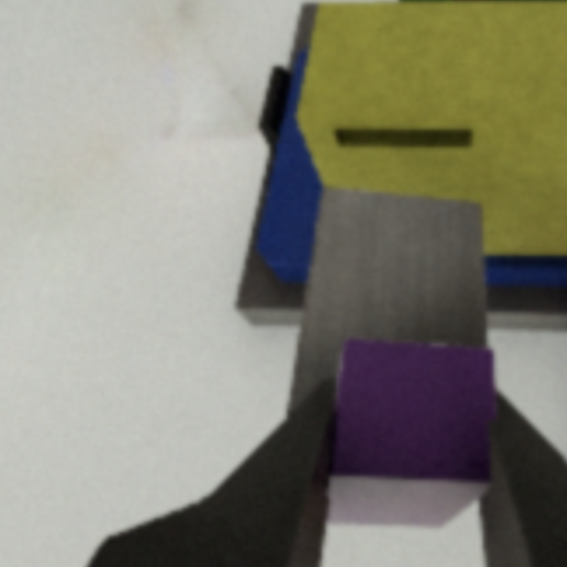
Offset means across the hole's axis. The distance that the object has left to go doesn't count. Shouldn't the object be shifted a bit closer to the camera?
No

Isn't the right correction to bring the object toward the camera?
No

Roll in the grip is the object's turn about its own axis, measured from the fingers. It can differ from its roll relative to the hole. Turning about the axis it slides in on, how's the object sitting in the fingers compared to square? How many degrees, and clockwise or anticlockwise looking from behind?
6.6 degrees clockwise

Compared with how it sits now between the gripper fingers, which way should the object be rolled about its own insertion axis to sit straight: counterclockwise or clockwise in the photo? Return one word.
counterclockwise

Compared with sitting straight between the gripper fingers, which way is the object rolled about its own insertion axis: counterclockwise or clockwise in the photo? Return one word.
clockwise

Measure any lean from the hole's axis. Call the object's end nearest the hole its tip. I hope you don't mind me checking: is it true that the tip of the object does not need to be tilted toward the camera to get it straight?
No

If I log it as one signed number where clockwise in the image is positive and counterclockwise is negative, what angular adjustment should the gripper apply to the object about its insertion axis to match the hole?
-12.1°

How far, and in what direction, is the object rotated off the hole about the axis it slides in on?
12.1 degrees clockwise

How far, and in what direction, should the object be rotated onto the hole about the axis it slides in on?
12.1 degrees counterclockwise
